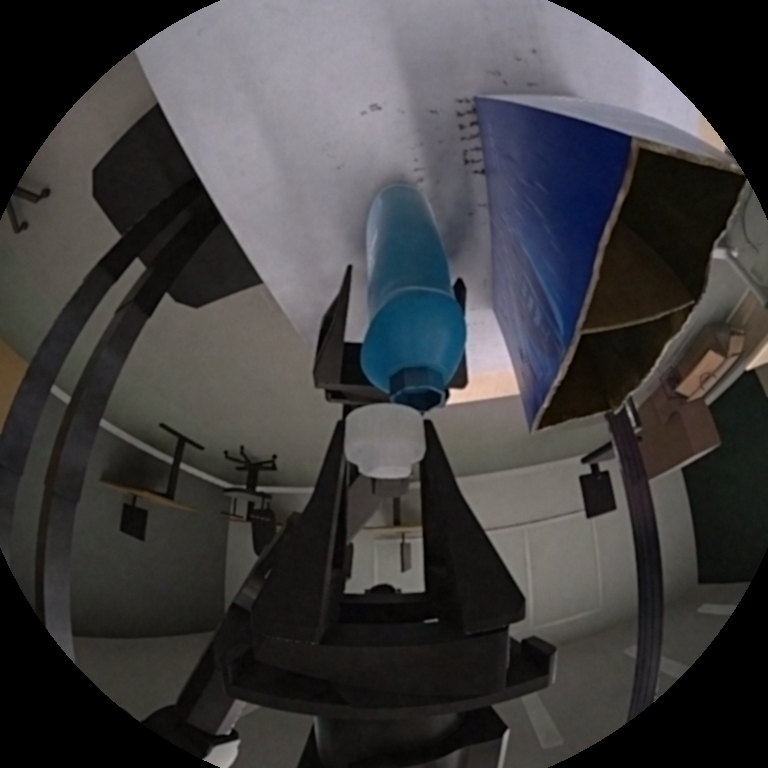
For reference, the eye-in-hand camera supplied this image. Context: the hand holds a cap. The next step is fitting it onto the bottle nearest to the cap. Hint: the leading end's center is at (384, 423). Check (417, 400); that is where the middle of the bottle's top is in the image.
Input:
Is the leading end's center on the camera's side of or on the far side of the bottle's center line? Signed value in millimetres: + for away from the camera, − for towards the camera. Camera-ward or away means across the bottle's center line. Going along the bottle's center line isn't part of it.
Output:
-8.0

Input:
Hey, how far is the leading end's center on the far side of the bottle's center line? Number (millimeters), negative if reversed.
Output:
-8.0
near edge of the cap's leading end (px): (381, 403)
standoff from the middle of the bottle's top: 13.9 mm
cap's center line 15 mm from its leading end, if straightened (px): (385, 457)
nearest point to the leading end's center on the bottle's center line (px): (420, 428)
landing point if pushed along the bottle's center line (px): (383, 393)
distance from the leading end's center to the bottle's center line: 16.8 mm
